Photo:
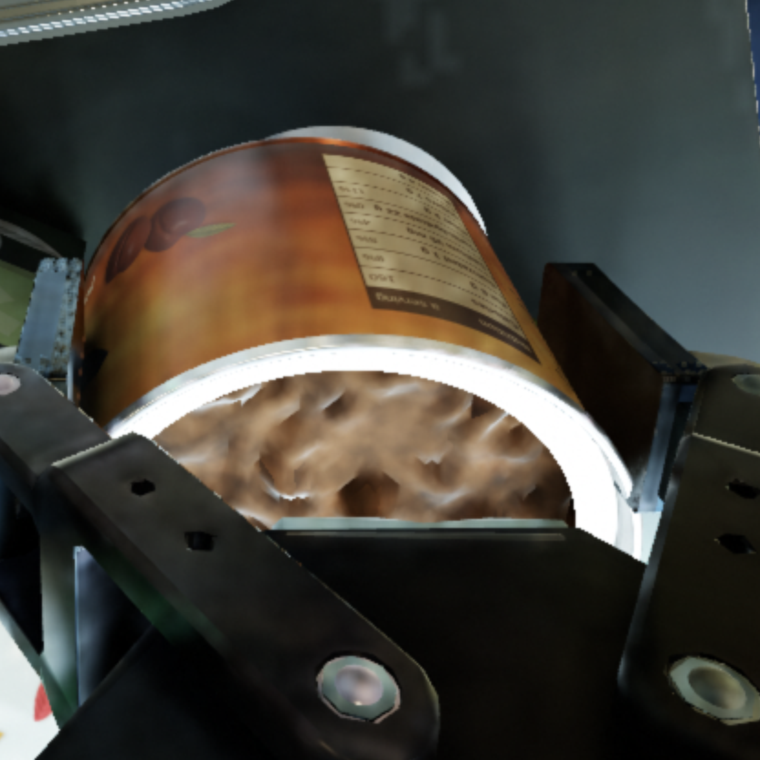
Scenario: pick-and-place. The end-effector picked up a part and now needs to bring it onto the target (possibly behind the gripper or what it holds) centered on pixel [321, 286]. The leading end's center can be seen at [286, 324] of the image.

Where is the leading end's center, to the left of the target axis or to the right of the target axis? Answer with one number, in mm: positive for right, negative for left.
-9

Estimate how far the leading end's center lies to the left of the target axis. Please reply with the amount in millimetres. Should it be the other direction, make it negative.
9

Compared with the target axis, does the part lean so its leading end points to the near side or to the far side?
near side

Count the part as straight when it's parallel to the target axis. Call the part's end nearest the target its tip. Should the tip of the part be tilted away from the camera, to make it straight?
Yes
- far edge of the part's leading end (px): [335, 471]
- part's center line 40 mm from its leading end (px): [315, 471]
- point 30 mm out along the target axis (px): [347, 360]
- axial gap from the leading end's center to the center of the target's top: 12 mm
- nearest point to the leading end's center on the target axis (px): [331, 314]
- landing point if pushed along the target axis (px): [279, 296]
